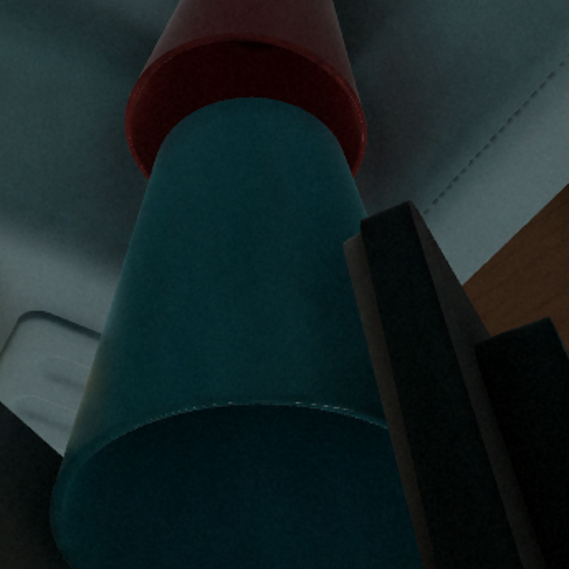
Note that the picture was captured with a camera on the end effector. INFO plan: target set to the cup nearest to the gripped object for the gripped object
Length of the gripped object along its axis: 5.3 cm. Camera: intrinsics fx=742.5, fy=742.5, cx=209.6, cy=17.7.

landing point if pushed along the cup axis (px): [253, 139]
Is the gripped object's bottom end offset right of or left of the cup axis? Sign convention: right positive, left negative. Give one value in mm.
+2
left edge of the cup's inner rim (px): [130, 124]
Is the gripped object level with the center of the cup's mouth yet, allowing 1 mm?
no
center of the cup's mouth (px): [243, 137]
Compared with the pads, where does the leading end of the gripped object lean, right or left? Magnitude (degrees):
right, 1 degree
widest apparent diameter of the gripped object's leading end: 194 px
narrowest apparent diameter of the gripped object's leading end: 151 px
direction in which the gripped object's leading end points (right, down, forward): [0.03, -0.47, 0.88]
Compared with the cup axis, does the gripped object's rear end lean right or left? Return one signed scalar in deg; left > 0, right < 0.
-5
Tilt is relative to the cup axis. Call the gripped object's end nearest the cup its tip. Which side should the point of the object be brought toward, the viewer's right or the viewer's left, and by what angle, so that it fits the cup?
The viewer's right, 5°
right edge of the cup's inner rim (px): [358, 151]
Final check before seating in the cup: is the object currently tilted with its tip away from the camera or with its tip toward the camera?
It is tilted with its tip 3° away from the camera.
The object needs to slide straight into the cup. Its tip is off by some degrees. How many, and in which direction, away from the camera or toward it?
3 degrees, away from the camera.
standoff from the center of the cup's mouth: 9 mm
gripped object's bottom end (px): [250, 176]
